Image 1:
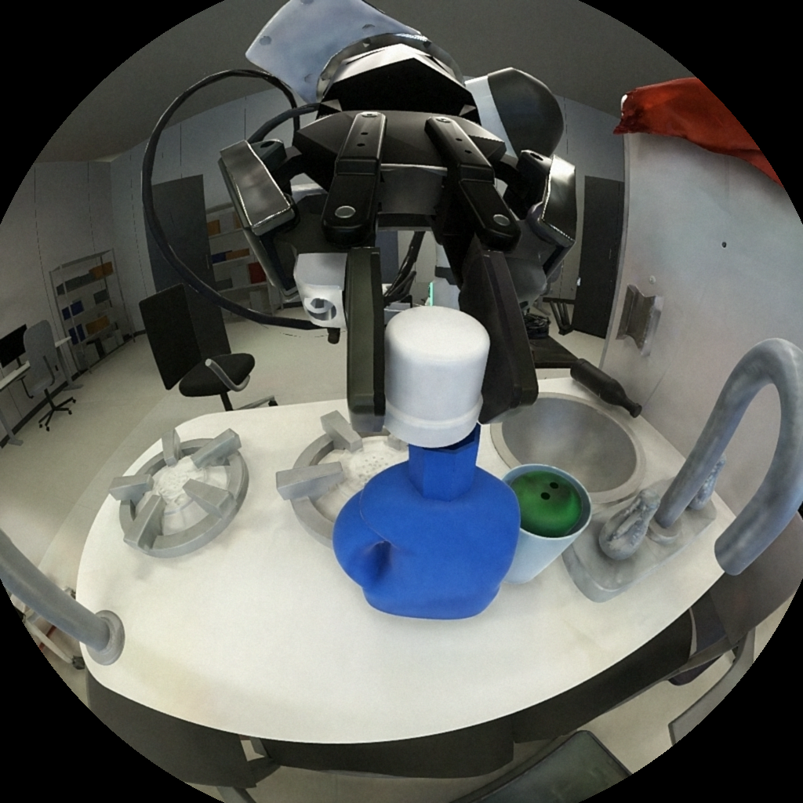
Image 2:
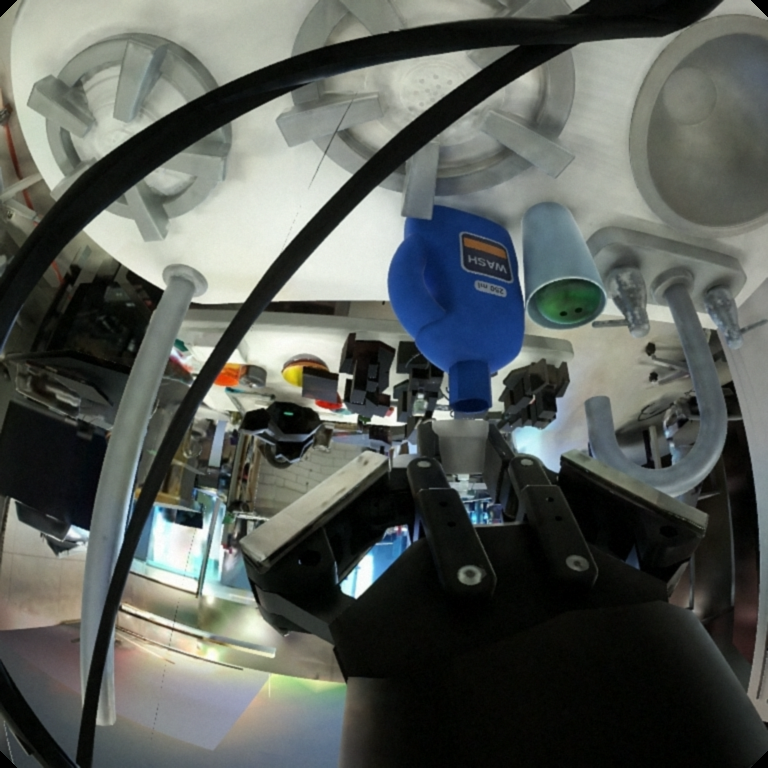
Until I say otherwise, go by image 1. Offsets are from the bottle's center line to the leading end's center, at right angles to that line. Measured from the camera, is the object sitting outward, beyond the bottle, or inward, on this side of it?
Inward
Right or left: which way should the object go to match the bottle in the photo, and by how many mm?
Right, 4.8 mm
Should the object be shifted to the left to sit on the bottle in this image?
No
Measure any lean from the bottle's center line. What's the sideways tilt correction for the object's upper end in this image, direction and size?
Left, 5°
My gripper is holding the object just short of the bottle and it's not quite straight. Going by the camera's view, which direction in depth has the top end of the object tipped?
Toward the camera
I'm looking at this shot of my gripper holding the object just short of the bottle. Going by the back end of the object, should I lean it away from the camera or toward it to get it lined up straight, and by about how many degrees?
Away from the camera, 13°
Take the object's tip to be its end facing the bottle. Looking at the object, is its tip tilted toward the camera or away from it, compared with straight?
away
